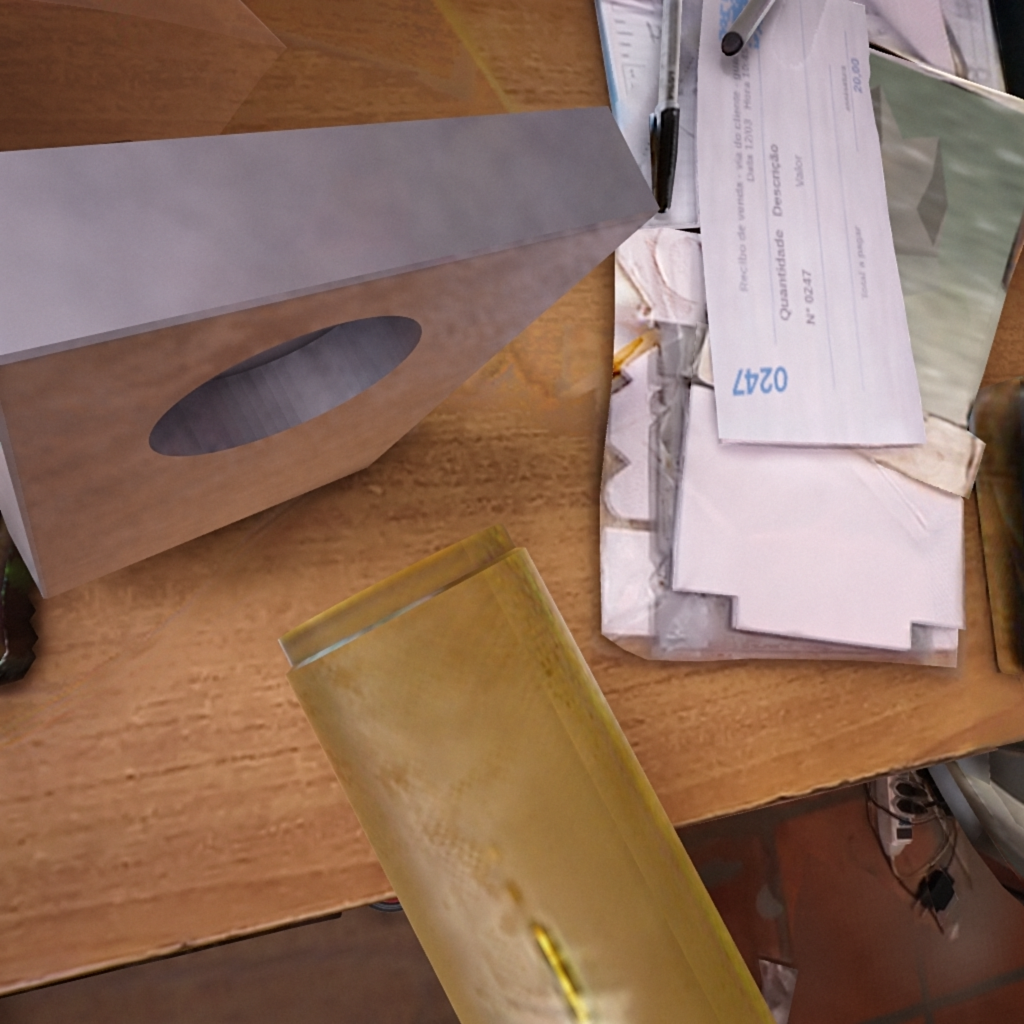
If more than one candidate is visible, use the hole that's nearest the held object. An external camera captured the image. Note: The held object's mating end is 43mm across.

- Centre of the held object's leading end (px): (394, 580)
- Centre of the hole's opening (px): (294, 390)
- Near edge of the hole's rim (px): (271, 347)
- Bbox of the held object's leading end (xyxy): [278, 523, 502, 639]
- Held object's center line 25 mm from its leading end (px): (465, 716)
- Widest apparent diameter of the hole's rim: 295 px
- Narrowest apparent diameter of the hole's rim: 81 px
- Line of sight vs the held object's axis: 88°
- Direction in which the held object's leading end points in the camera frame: [-0.47, -0.88, 0.05]
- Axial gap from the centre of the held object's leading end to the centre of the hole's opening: 35.2 mm
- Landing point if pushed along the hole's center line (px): (295, 389)

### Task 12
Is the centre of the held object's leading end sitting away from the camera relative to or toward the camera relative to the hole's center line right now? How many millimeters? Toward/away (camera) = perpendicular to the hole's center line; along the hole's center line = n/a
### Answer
Toward, 0.8 mm

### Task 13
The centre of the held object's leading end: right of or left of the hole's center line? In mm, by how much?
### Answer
Right, 0.3 mm

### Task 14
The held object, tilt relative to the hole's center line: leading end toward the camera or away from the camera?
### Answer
Away

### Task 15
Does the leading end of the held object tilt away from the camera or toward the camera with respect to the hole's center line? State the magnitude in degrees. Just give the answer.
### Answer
Away, 4°
